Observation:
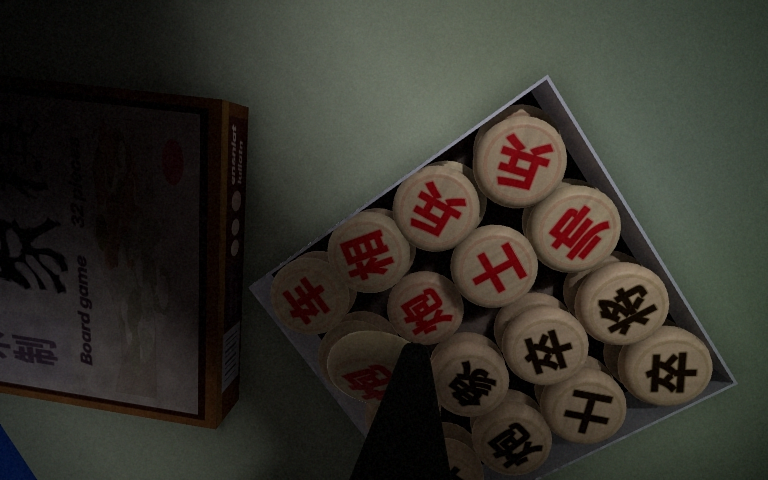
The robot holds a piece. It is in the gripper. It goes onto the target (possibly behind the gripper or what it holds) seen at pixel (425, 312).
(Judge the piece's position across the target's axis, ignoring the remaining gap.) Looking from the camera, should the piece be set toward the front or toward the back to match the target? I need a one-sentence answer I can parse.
It should be set toward the front.
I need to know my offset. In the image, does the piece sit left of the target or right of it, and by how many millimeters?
Left of it, 12.1 mm
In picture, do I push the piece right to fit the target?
Yes
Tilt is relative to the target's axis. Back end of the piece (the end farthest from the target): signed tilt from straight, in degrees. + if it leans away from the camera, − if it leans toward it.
27.9°
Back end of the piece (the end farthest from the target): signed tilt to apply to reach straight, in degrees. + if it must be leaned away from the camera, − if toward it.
-27.9°
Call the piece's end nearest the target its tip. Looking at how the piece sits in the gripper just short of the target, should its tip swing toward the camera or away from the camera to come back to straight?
Its tip should swing 27.9° away from the camera.
